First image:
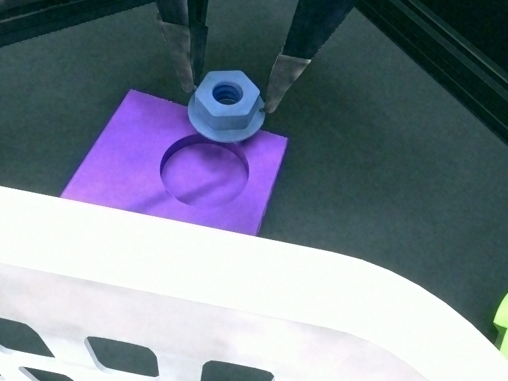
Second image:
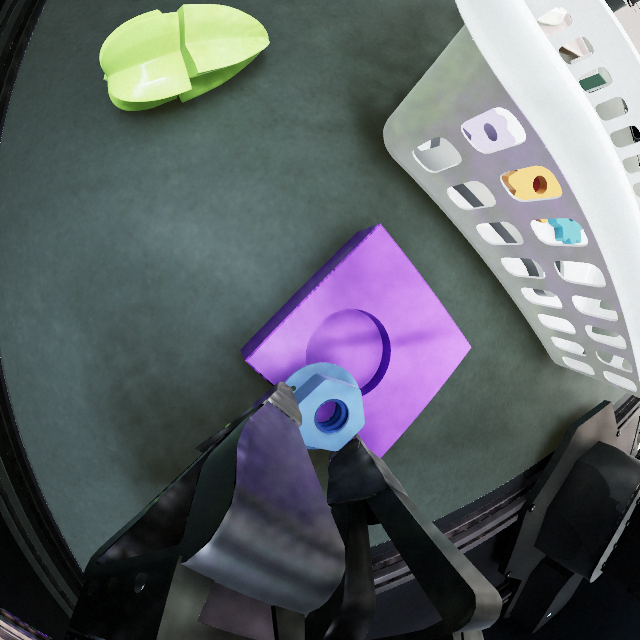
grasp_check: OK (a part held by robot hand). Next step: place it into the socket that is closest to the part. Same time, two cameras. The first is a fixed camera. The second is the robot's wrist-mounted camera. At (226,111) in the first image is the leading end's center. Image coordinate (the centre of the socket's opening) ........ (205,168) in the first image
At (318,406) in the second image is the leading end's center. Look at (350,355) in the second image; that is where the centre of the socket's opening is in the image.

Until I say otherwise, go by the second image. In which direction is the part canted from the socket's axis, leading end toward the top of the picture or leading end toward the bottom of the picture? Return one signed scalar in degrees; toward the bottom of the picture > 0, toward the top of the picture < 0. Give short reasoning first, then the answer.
Leading end at (318,406)
10 mm back along its center line: (329,414)
If it were straight, that would be at (328,415)
The difference has a component of 1.0 px toward the top of the picture
At about 2.66 px/mm, that's 1.0 / 2.66 = 0.4 mm
Its rear end leans asin(0.4 / 10) = 2° that way, so its leading end points toward the bottom of the picture
Final answer: 2
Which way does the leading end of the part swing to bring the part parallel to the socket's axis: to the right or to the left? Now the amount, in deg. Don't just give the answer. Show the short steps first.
Leading end at (318,406)
10 mm back along its center line: (329,414)
If it were straight, that would be at (328,415)
The difference has a component of 1.4 px to the right
At about 2.76 px/mm, that's 1.4 / 2.76 = 0.5 mm
Its rear end leans asin(0.5 / 10) = 3° that way, so its leading end points to the left
Final answer: right, 3°
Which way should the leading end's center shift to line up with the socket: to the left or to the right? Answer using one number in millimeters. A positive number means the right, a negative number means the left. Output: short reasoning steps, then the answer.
Leading end at (318,406), socket at (350,355)
Gap along the axis ≈ 12.4 mm
Pushed straight in, it lands at (309,396)
Its miss has a component of 41.3 px to the left
Scale that way ≈ 2.31 px/mm
Offset = 41.3 / 2.31 = 17.9 mm
Final answer: 17.9
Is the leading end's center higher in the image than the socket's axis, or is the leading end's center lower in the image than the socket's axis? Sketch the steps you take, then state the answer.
Leading end at (318,406), socket at (350,355)
Gap along the axis ≈ 12.4 mm
Pushed straight in, it lands at (309,396)
Its miss has a component of 37.3 px toward the bottom of the picture
Scale that way ≈ 2.35 px/mm
Offset = 37.3 / 2.35 = 15.9 mm
Final answer: lower
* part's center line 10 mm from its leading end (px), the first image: (227,96)
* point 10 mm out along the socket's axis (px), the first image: (205,155)
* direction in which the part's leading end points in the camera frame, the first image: [-0.09, 0.46, 0.88]
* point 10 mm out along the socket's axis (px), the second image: (361,360)
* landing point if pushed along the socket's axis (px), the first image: (225,129)
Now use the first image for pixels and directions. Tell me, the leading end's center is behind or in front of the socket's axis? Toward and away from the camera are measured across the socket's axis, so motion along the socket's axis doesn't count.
behind
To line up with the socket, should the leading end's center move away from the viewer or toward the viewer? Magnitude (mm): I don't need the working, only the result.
toward, 22.5 mm
